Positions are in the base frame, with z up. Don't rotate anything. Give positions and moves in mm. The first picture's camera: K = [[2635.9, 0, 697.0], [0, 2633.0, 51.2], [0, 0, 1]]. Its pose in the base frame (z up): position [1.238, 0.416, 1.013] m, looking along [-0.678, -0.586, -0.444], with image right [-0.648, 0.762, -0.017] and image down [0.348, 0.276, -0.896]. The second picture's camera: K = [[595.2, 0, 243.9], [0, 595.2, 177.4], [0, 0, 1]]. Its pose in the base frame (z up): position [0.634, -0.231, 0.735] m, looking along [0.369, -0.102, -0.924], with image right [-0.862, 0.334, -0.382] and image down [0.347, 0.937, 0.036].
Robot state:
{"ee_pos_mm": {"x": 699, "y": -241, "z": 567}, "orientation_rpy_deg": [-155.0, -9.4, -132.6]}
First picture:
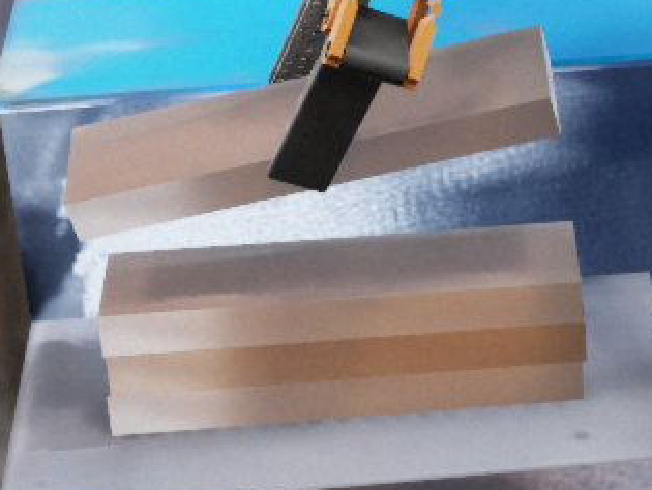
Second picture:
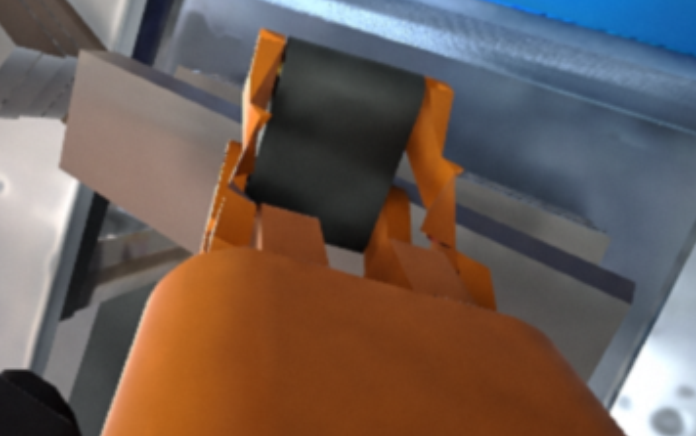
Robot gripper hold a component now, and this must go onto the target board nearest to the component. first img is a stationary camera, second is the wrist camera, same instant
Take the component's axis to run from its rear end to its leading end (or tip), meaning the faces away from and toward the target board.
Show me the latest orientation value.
[-155.0, -9.4, -132.6]
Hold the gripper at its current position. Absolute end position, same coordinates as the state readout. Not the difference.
{"x": 699, "y": -241, "z": 567}
